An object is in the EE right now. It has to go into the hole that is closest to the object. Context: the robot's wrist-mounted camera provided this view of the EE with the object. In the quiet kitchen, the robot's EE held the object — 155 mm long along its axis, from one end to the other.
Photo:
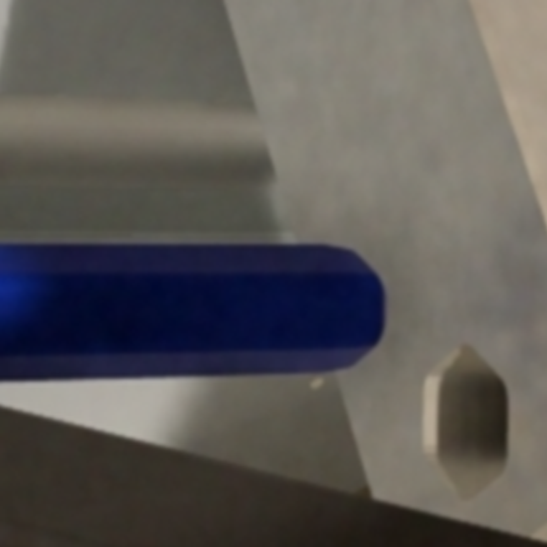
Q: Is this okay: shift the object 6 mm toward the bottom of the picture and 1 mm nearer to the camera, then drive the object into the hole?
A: Yes. It's already straight, so go ahead.

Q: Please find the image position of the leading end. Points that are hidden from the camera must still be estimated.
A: (367,308)

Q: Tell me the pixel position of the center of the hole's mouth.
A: (464,422)

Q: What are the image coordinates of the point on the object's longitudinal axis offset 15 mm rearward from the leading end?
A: (122,310)

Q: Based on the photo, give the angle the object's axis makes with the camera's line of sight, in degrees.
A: 53 deg

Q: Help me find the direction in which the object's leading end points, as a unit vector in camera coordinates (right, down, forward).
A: [0.82, 0.05, 0.57]

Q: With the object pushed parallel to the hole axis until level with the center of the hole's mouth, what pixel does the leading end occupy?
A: (445,307)

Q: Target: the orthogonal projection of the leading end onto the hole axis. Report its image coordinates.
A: (386,424)
